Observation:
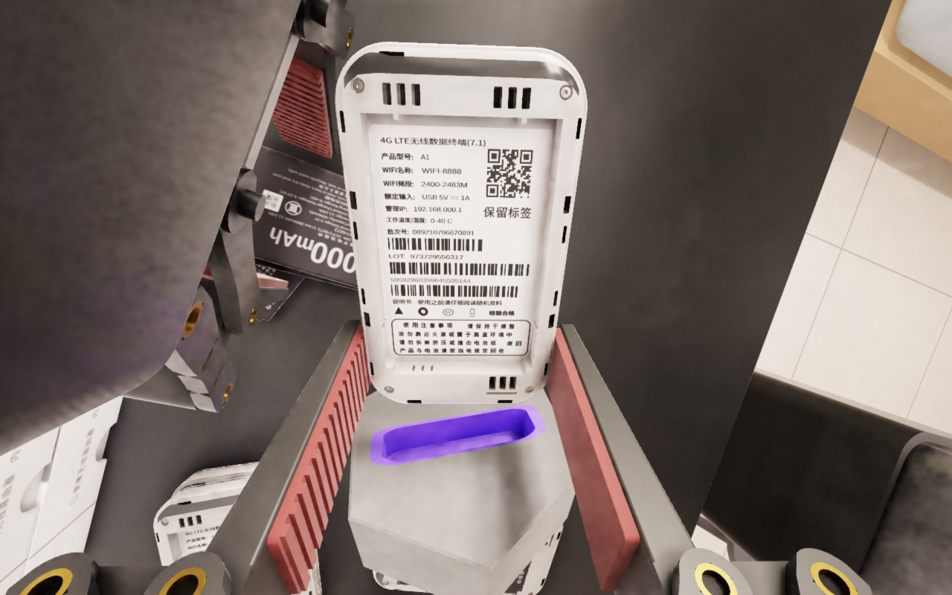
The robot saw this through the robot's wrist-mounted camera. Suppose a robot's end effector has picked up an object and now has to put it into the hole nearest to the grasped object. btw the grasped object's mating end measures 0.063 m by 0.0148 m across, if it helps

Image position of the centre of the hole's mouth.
(459, 433)

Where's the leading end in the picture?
(460, 396)

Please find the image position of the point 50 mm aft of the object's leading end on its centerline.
(461, 272)

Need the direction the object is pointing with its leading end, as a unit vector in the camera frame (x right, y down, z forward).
[-0.03, 0.90, 0.45]

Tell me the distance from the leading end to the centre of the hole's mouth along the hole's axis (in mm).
25.7 mm

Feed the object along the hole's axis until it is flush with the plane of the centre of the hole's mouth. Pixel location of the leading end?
(459, 439)

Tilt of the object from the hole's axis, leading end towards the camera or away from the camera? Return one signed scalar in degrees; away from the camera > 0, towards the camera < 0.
-8

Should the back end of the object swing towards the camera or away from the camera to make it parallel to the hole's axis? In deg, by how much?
towards, 8°

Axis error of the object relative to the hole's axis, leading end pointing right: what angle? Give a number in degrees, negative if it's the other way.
0

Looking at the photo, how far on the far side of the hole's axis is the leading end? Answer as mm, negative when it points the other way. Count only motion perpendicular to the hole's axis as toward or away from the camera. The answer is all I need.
-2.8

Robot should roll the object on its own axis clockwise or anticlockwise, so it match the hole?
anticlockwise
